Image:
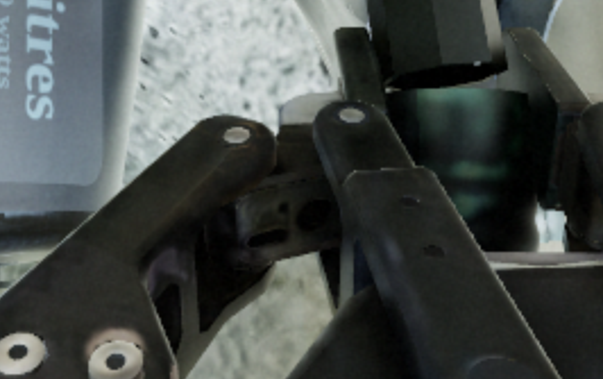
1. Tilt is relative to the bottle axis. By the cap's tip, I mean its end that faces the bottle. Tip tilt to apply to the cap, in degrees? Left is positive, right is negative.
+7°
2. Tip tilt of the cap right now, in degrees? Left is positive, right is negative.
-7°
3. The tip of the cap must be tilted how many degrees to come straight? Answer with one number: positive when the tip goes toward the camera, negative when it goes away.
-3°
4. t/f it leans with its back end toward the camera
false
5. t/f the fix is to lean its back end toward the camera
true
